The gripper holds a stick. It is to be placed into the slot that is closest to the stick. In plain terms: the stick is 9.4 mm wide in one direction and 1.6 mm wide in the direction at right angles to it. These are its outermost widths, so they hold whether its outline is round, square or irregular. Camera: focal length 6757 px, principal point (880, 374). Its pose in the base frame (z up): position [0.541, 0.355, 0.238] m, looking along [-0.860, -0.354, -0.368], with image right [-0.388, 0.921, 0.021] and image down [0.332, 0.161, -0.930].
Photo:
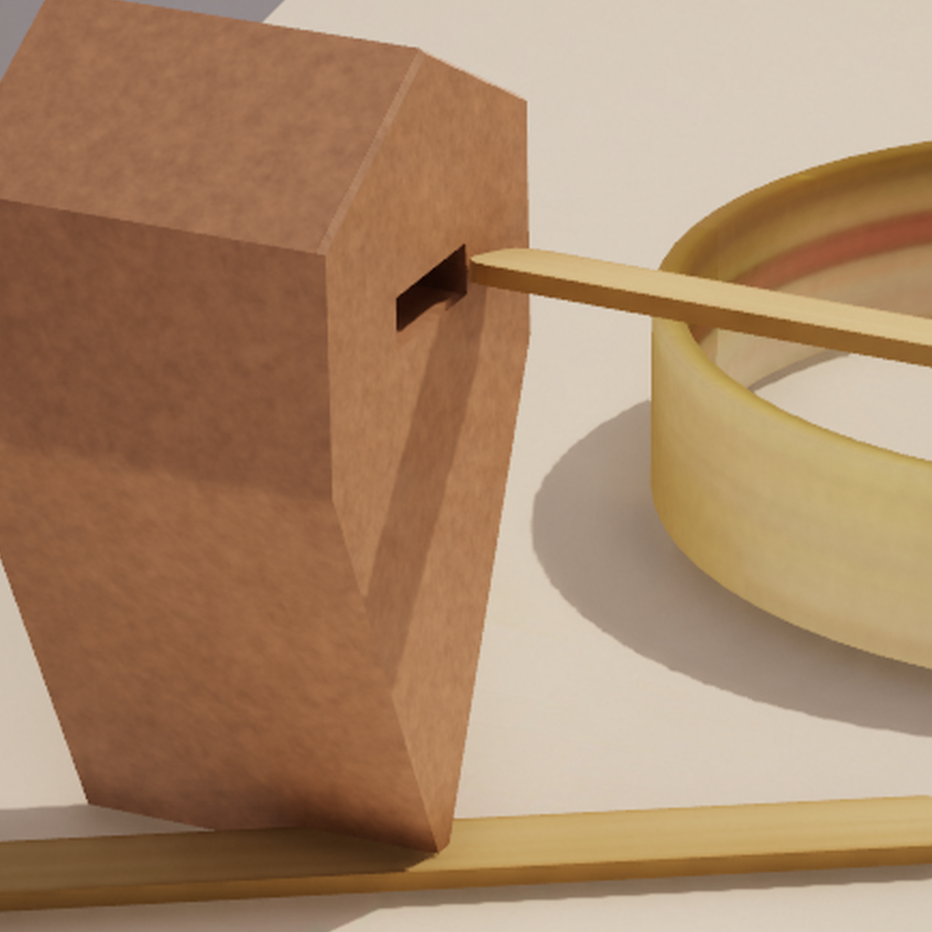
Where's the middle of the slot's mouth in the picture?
(431, 296)
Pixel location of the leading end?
(488, 262)
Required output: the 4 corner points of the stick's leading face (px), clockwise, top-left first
(459, 259), (518, 246), (517, 266), (457, 280)
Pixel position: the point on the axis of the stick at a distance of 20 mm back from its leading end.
(708, 302)
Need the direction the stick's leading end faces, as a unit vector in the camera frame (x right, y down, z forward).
[-0.88, -0.16, 0.46]
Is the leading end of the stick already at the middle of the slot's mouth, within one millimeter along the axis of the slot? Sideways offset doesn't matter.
Yes
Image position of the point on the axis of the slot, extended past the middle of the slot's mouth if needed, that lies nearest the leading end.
(441, 297)
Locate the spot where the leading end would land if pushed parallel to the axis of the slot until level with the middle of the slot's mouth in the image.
(479, 261)
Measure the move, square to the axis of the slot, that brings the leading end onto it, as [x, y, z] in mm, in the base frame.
[8.3, 0.0, -0.1]
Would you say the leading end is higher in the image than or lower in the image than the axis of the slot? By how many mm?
Higher, 3 mm
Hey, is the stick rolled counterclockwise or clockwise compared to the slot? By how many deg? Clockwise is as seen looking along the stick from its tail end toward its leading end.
Clockwise, 13 degrees
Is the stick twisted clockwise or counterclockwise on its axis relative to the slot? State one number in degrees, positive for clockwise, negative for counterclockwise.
13
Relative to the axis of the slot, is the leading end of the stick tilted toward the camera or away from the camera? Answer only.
Away
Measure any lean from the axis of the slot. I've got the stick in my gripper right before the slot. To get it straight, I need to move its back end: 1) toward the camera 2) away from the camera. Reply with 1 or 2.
2
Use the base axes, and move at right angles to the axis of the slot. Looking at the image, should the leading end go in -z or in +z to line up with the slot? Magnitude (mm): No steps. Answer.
0 mm
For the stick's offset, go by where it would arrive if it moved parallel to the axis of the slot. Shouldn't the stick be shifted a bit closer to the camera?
Yes
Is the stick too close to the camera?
No.
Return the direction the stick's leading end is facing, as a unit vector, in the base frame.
[-0.11, -0.99, -0.04]
